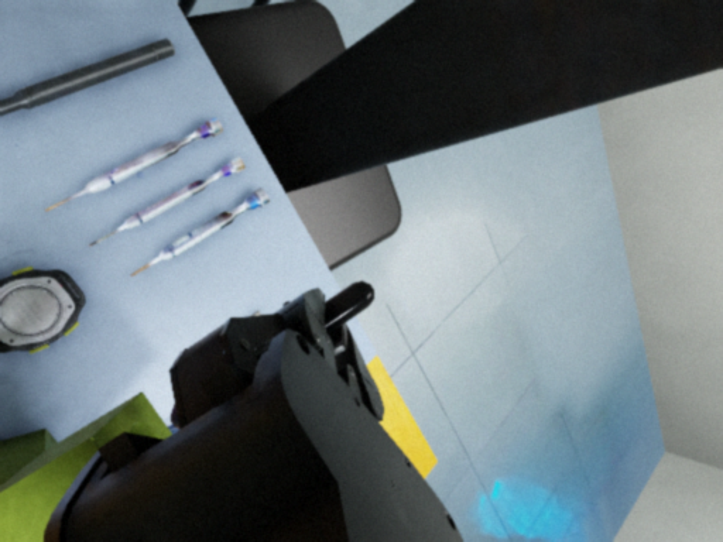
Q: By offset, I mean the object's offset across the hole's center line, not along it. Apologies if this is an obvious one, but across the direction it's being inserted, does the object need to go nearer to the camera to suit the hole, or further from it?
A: further
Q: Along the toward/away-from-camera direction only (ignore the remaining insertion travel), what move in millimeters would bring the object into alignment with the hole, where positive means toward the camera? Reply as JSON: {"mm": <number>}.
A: {"mm": -3.1}
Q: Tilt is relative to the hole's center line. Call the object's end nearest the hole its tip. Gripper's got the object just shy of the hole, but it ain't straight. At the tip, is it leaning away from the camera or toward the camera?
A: Away
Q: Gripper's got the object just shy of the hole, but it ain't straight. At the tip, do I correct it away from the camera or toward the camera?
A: Toward
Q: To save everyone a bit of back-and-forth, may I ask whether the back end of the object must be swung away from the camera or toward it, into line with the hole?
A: Away
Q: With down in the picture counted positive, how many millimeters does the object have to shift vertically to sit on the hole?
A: 2.0 mm
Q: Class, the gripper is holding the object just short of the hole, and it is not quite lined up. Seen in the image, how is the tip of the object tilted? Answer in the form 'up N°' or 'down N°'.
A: down 3°
